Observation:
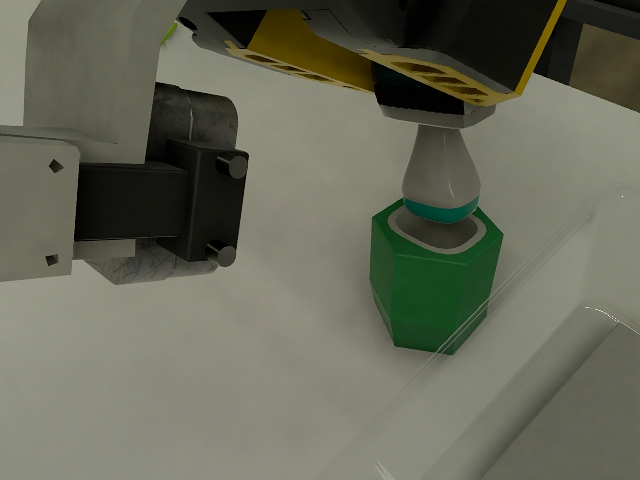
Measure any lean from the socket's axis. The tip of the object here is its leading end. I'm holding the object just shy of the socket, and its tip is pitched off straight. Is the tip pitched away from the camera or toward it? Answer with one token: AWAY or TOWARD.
TOWARD
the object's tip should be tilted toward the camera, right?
no
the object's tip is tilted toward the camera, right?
yes
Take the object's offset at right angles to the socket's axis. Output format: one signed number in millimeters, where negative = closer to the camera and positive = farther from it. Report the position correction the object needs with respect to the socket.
-5.2
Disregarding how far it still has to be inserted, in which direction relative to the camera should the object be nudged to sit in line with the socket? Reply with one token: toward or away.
toward
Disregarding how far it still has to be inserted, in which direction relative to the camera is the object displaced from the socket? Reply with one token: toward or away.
away
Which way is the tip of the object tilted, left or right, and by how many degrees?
Right, 9 degrees
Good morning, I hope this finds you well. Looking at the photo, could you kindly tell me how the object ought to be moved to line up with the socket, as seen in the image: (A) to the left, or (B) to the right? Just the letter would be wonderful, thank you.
A
